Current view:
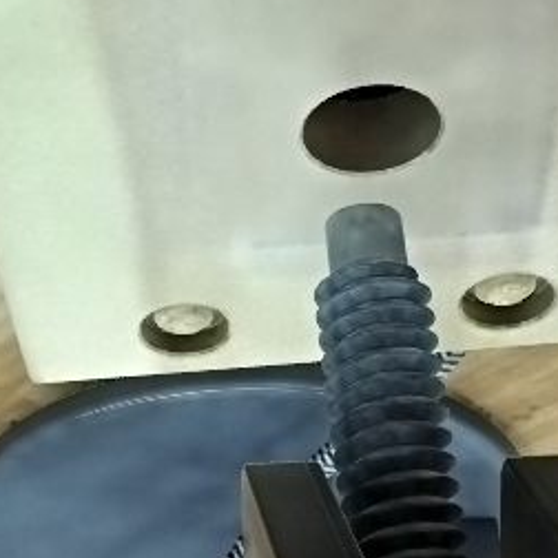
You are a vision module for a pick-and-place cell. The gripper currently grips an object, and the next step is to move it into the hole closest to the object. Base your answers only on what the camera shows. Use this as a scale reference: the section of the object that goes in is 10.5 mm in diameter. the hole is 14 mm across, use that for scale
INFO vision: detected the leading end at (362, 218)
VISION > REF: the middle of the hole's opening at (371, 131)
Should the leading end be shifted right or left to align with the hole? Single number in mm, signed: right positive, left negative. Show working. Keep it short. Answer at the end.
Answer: Leading end at (362, 218), hole at (371, 131)
Gap along the axis ≈ 13.4 mm
Pushed straight in, it lands at (350, 113)
Its miss has a component of 19.0 px left
Scale that way ≈ 9.99 px/mm
Offset = 19.0 / 9.99 = 1.9 mm
=> 1.9
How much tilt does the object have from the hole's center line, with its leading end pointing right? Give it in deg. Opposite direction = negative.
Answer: -1
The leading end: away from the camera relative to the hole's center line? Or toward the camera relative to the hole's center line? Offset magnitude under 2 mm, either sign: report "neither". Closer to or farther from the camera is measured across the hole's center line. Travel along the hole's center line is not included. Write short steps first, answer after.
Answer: Leading end at (362, 218), hole at (371, 131)
Gap along the axis ≈ 13.4 mm
Pushed straight in, it lands at (350, 113)
Its miss has a component of 20.7 px toward the camera
Scale that way ≈ 6.27 px/mm
Offset = 20.7 / 6.27 = 3.3 mm
=> toward
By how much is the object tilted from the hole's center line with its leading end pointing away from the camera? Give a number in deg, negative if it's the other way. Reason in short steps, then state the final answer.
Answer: If it were straight, the object would be seen about 53° from end-on
It's seen about 63° from end-on
Its rear end leans 63 - 53 = 10° away from the camera, so its leading end points toward the camera
=> -10
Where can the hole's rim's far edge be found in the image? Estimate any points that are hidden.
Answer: (376, 174)
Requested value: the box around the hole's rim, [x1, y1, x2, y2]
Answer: [303, 86, 441, 174]
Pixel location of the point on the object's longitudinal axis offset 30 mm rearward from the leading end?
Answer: (400, 510)
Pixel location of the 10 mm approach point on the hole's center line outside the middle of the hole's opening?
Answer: (380, 208)
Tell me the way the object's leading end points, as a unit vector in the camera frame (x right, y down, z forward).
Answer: [-0.03, -0.90, 0.43]
